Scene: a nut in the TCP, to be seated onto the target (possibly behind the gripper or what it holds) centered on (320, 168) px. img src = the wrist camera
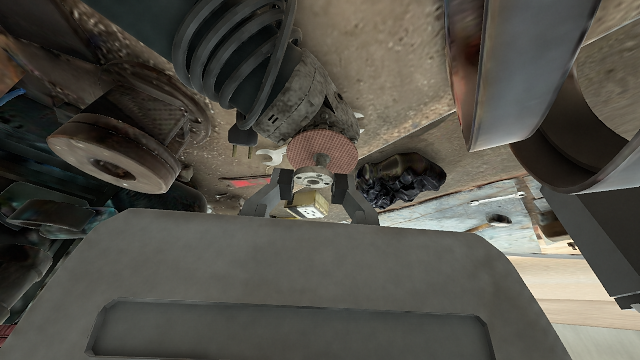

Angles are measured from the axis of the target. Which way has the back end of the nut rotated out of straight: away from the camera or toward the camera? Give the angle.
Away from the camera, 11.6°
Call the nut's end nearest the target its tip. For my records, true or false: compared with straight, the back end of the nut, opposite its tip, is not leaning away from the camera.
False
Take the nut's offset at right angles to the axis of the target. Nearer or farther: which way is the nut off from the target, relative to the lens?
Nearer
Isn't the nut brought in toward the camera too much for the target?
Yes
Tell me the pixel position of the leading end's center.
(313, 174)
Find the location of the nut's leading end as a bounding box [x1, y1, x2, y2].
[294, 166, 333, 182]
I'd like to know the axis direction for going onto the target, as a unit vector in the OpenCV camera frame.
[0.10, -0.82, 0.57]
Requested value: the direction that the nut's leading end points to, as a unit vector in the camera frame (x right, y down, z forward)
[0.06, -0.92, 0.39]
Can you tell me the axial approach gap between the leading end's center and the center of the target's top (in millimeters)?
14.8
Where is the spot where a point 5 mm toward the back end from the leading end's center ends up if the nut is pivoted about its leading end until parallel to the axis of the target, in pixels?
(313, 180)
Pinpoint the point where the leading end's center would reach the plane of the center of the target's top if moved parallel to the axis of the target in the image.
(315, 160)
